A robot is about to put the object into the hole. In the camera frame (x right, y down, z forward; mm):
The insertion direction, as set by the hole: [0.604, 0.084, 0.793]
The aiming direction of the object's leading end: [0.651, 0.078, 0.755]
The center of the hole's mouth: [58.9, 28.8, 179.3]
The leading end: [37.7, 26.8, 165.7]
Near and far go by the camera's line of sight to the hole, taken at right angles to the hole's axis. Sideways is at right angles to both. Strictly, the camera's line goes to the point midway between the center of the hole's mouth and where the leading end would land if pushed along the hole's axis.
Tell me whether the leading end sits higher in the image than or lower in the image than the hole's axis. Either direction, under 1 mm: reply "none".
Higher
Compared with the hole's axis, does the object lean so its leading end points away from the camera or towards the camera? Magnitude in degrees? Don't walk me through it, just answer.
Towards, 3°
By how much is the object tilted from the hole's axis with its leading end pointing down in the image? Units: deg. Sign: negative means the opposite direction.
0
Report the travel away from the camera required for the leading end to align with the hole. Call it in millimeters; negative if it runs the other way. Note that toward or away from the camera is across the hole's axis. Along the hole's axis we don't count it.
-8.5
